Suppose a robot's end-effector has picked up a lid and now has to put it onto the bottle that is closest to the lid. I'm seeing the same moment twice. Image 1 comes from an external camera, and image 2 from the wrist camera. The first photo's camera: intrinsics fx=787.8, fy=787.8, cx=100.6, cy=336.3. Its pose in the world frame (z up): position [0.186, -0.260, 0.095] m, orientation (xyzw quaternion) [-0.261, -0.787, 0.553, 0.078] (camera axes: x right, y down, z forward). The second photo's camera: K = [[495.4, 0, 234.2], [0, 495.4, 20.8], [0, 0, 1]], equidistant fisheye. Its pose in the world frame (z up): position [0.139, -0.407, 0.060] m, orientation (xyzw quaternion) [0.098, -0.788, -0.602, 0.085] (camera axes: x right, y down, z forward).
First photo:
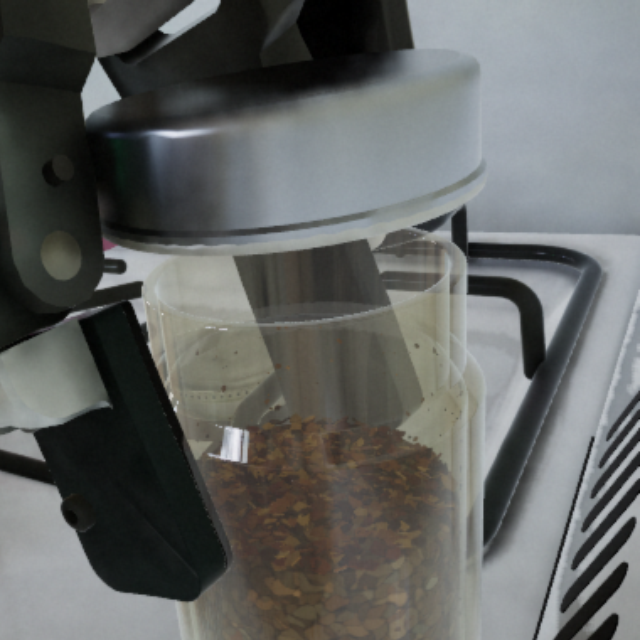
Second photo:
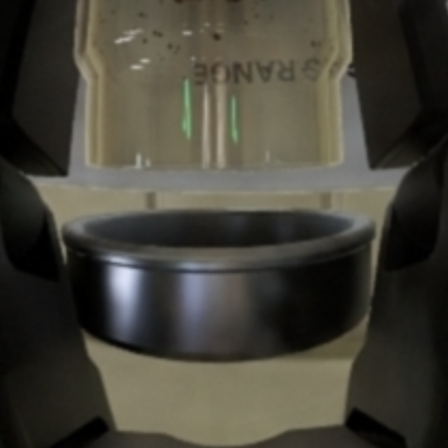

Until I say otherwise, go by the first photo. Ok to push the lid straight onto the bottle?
Not yet. Shift the lid 1 mm right and 2 mm closer to the camera. Then guide it straight on.
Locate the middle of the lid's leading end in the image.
(279, 198)
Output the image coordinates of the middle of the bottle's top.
(295, 266)
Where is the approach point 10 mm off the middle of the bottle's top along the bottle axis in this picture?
(289, 187)
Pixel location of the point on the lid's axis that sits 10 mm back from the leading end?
(271, 115)
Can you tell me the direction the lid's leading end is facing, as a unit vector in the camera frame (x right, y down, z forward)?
[0.17, 0.92, 0.36]
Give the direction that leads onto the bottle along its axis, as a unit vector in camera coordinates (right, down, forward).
[0.17, 0.91, 0.38]
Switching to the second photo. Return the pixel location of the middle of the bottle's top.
(213, 166)
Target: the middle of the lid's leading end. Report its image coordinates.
(218, 222)
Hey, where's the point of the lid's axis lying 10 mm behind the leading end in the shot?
(219, 286)
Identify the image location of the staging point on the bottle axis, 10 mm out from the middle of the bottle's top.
(214, 230)
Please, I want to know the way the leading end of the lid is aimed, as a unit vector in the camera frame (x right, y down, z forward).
[-0.02, -0.96, 0.27]
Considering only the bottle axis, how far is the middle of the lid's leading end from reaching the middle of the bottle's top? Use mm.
8 mm
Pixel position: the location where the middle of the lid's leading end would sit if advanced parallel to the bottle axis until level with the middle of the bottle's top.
(217, 167)
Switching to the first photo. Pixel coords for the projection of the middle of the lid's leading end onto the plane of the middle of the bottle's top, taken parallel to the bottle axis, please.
(284, 263)
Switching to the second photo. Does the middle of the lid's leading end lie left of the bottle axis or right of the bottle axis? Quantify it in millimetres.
1 mm right
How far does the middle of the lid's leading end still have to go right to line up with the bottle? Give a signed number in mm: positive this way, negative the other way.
-1
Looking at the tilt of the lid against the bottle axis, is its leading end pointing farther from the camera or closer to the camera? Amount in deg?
1° farther
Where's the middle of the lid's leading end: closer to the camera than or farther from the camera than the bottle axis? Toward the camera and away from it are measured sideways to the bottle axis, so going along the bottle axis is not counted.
Closer
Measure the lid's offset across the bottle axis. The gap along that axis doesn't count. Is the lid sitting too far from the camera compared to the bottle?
No
